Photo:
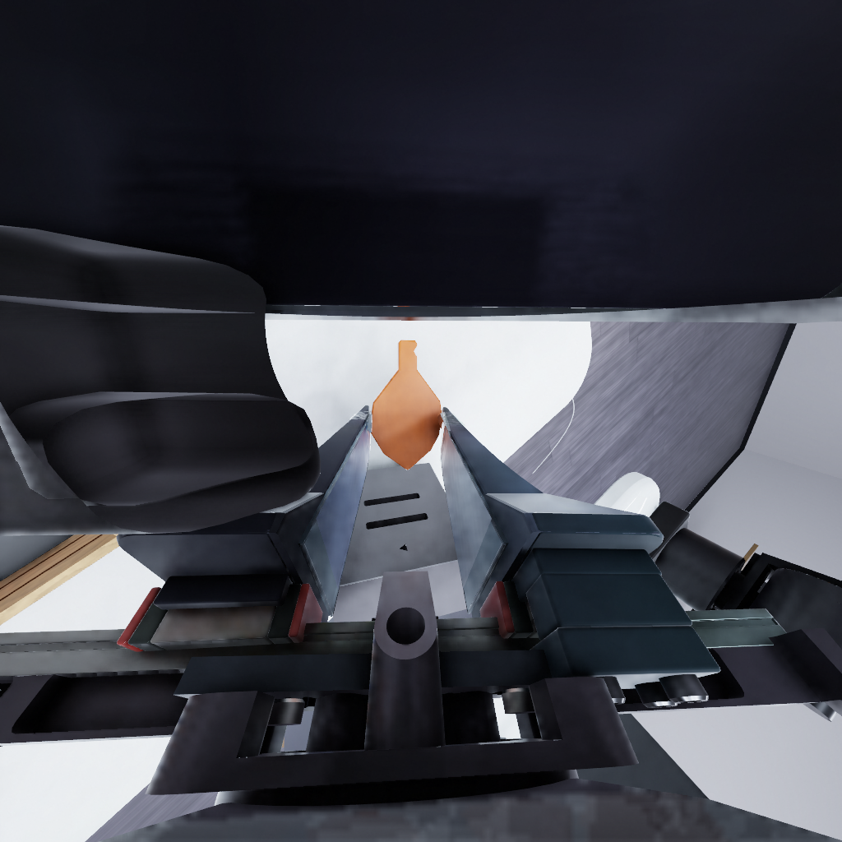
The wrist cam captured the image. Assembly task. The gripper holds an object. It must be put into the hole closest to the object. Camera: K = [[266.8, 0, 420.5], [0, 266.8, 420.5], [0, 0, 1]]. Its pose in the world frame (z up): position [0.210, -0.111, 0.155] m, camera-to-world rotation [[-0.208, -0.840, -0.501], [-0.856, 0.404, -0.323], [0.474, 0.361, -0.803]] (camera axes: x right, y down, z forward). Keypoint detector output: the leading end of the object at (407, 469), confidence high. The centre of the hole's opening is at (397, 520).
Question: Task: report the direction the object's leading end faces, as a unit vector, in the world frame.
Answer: [-0.92, 0.34, 0.20]
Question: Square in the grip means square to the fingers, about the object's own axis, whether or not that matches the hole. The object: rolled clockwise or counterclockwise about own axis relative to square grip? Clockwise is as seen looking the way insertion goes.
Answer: Counterclockwise
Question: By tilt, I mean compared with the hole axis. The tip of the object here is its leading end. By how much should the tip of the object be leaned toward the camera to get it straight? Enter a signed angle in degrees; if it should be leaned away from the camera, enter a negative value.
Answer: -12°
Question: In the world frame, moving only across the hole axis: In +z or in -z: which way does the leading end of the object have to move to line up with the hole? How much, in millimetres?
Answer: 3.5 mm -z
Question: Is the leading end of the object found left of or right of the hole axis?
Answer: Right
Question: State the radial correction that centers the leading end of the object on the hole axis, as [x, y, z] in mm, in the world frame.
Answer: [1.0, 3.4, -3.5]
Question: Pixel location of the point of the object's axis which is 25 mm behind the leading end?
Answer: (407, 416)
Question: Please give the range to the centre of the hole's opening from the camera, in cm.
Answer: 14.8 cm
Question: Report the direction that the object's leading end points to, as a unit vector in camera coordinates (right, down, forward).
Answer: [-0.01, 0.98, 0.19]
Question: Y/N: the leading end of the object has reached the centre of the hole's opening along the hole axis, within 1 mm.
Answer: No
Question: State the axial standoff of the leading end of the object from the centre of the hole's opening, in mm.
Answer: 32.7
